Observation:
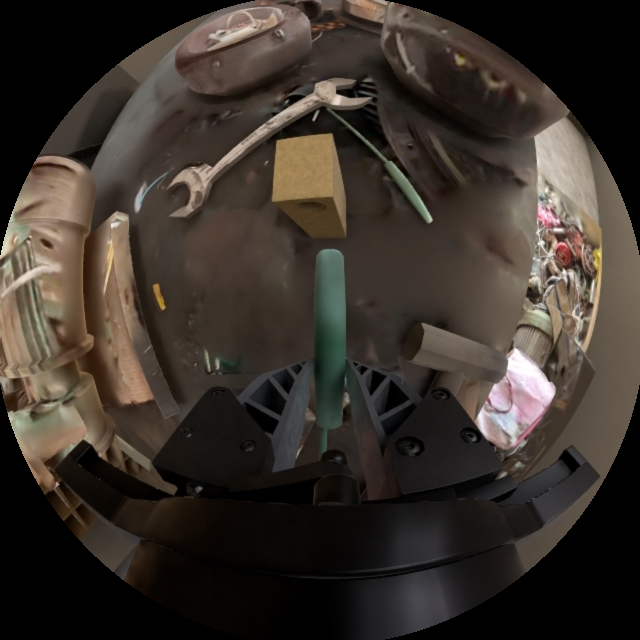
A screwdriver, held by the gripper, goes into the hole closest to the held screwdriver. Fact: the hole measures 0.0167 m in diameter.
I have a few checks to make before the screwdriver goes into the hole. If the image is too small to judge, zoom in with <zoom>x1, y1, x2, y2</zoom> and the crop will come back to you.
<zoom>230, 140, 420, 330</zoom>
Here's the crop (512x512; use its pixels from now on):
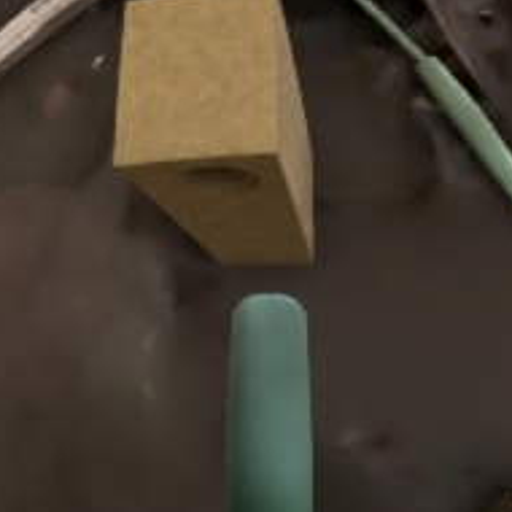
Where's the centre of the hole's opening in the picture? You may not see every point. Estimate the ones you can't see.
[216, 181]
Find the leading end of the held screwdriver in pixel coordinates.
[268, 297]
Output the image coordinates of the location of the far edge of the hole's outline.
[218, 195]
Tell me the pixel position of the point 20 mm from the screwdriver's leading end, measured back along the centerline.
[268, 399]
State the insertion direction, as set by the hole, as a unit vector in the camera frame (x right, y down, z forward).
[0.01, -0.99, -0.15]
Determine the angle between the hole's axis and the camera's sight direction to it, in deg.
70°
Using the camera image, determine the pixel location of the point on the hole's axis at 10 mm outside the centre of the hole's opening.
[215, 231]
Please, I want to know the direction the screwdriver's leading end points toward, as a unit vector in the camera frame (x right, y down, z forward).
[0.01, -1.00, -0.02]
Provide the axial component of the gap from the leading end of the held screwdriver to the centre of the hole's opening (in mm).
22 mm
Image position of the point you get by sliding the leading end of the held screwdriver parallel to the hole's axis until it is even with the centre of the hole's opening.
[269, 189]
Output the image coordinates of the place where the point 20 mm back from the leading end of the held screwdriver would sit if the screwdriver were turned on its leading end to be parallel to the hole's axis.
[268, 400]
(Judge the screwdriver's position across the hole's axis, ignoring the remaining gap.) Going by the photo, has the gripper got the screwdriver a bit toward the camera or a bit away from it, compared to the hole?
A bit away from the camera, 4 mm.
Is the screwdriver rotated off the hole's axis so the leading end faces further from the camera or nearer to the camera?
Further
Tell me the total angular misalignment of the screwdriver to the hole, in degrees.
8°
